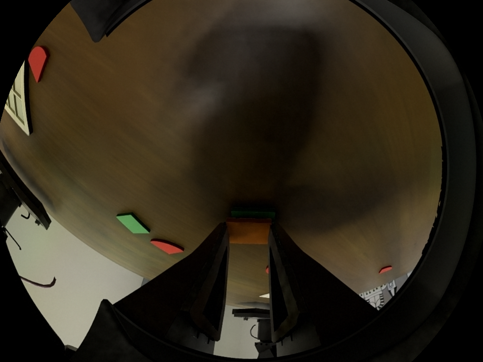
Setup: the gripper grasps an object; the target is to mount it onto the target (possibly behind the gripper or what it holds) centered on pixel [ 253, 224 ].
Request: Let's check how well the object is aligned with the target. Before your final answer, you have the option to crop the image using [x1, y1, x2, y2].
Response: [190, 170, 290, 270]
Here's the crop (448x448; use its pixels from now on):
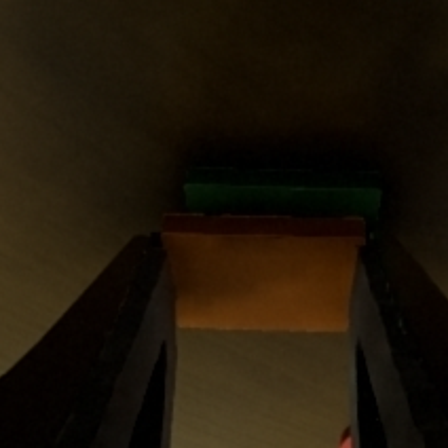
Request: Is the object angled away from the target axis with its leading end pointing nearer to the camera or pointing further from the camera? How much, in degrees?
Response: nearer, 1 deg
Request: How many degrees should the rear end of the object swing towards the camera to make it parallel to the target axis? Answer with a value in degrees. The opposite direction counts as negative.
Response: 1
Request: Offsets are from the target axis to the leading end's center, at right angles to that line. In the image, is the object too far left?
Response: Yes
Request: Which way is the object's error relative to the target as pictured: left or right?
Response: Left
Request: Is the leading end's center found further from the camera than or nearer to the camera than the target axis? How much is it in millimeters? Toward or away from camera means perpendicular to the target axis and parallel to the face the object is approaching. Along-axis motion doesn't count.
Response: further, 1.0 mm
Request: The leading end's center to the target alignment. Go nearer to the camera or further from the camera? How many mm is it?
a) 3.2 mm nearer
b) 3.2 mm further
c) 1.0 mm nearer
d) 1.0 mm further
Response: c
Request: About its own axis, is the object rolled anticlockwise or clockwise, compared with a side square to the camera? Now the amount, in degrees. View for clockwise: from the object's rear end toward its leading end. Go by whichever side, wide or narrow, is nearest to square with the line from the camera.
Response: anticlockwise, 1 deg
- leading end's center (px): (263, 267)
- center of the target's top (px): (282, 245)
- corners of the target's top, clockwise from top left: (182, 185), (382, 190), (365, 293), (198, 288)
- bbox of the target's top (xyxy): [182, 185, 382, 293]
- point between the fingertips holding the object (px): (262, 270)
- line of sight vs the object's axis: 59 deg
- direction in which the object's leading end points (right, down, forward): [0.06, -0.67, 0.74]
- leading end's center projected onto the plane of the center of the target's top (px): (264, 248)
